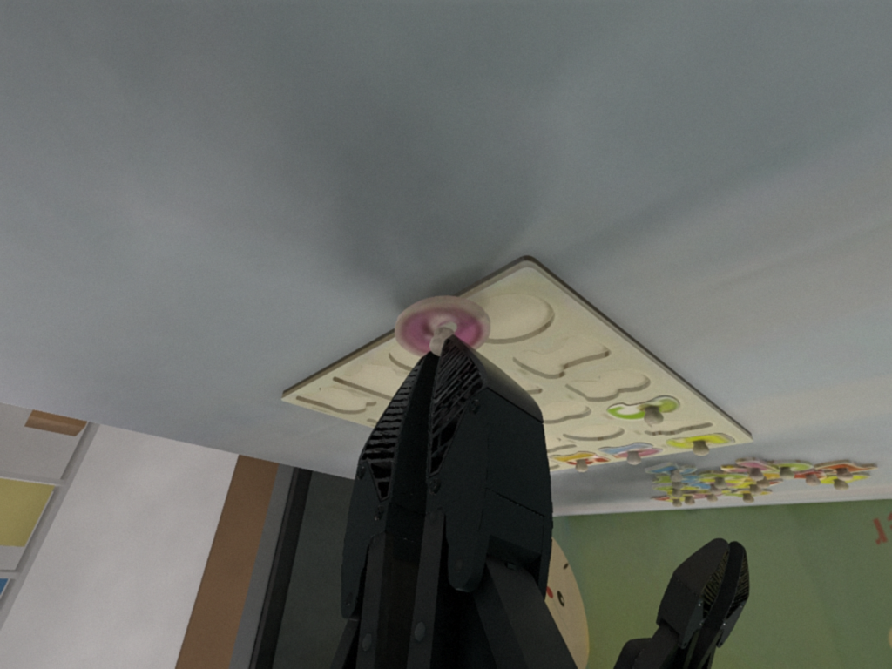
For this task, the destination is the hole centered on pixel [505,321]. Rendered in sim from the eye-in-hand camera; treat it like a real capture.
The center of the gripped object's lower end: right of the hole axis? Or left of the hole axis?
Left
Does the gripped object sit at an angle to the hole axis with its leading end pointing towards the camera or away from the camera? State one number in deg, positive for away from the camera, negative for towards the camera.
7
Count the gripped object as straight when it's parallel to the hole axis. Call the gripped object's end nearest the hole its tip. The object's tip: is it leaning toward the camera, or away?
away
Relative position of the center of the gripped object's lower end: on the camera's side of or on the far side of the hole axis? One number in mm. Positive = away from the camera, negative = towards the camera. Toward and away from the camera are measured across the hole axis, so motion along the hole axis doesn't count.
-6.3
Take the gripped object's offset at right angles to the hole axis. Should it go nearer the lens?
No
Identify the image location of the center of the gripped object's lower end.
(441, 327)
